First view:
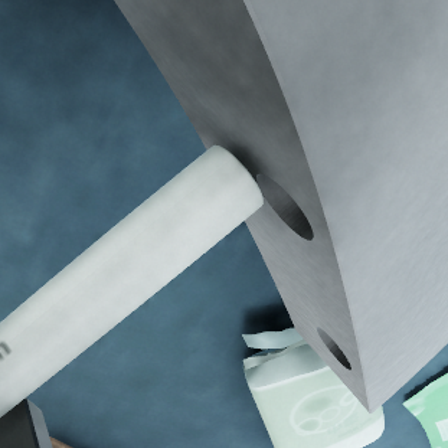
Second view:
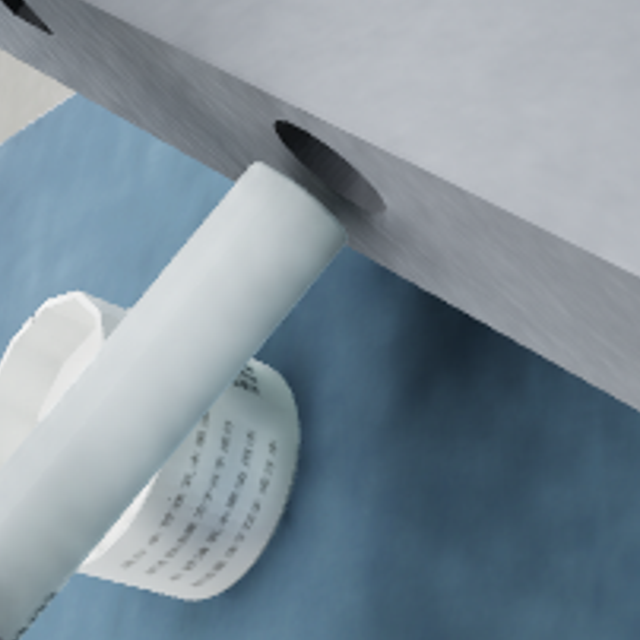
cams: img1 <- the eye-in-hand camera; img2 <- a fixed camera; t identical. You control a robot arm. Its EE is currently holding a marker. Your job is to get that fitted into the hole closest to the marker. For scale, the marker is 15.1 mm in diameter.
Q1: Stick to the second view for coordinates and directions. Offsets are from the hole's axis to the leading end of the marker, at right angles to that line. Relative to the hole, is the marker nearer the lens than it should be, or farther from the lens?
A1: Farther
